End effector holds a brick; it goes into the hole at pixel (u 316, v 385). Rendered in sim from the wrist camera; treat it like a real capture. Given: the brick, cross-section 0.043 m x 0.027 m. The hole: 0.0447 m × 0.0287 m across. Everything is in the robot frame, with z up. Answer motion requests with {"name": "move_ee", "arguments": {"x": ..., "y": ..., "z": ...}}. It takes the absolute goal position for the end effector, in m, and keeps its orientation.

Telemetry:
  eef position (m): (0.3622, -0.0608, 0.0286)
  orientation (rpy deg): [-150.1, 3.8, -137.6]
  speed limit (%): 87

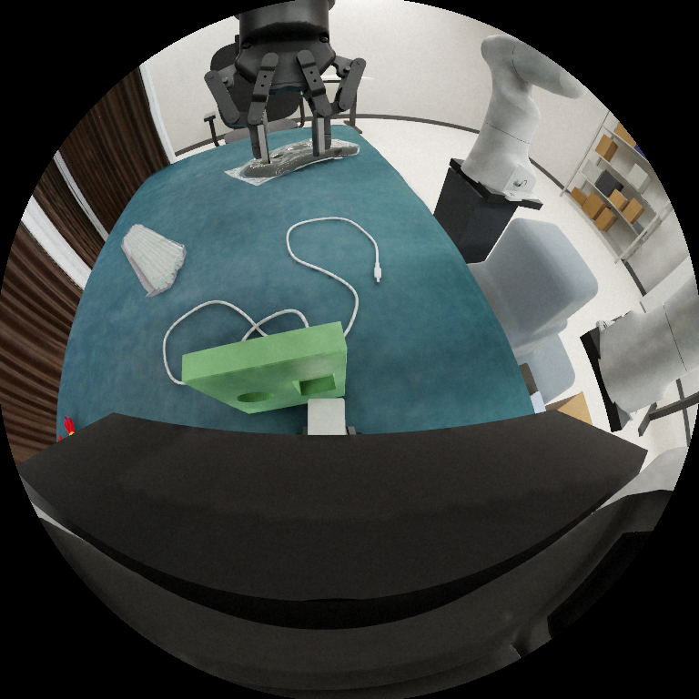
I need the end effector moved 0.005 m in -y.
{"name": "move_ee", "arguments": {"x": 0.3622, "y": -0.0658, "z": 0.0286}}
